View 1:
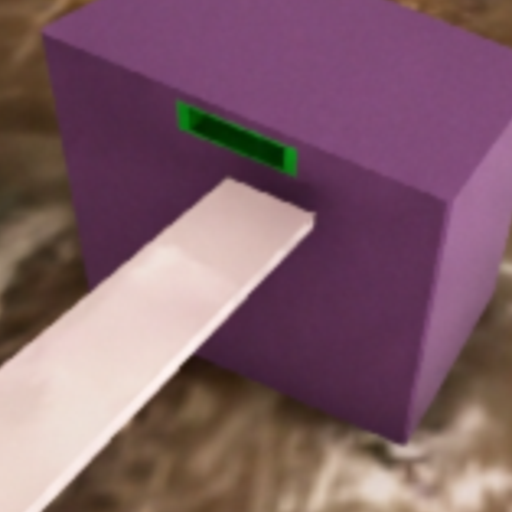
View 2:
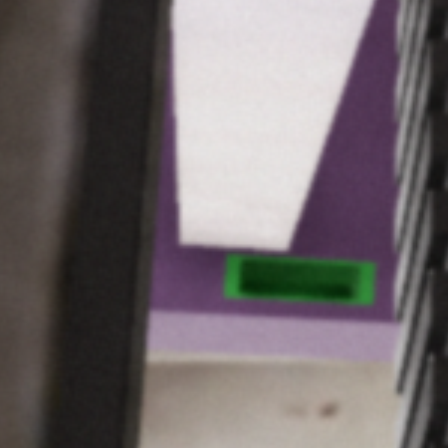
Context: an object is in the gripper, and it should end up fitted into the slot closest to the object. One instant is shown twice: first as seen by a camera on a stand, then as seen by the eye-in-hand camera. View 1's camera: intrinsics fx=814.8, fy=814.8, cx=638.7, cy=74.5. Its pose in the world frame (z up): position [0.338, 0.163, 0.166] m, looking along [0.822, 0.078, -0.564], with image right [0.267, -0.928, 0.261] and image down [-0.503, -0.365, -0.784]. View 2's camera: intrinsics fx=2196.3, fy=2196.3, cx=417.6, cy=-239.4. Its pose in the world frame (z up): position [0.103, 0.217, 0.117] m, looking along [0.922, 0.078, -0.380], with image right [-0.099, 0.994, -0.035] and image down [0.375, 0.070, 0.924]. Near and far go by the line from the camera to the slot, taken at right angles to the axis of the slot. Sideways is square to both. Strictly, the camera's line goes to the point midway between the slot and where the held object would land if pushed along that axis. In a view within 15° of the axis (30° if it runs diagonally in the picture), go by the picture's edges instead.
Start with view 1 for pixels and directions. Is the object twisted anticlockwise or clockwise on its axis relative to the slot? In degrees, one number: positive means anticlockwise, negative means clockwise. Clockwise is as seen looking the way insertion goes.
0
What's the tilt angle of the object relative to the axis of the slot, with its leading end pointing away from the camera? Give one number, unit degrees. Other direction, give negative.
2
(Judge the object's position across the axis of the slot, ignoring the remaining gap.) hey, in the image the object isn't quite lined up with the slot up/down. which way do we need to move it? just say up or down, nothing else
up
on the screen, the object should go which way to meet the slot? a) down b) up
b
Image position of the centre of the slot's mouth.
(236, 138)
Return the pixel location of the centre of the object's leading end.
(270, 202)
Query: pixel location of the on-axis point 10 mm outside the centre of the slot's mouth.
(192, 176)
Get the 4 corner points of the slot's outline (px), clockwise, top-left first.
(188, 107), (285, 148), (284, 170), (189, 130)
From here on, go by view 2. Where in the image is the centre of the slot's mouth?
(300, 279)
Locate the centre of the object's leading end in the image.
(234, 237)
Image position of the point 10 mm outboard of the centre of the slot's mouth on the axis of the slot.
(303, 268)
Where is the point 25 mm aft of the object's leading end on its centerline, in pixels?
(238, 213)
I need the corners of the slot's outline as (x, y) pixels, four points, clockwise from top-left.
(240, 259), (360, 265), (359, 300), (238, 293)
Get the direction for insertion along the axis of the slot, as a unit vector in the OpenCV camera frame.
[-0.10, 0.38, 0.92]
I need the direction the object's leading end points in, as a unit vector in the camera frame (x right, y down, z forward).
[-0.10, 0.33, 0.94]
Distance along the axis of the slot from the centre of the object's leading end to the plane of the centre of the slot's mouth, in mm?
5 mm
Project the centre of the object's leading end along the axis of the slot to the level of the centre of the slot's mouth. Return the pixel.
(233, 243)
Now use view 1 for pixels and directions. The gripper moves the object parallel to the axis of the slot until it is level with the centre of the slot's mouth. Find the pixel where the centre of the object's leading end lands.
(290, 182)
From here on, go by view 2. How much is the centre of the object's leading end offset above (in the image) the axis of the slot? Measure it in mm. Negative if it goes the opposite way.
5
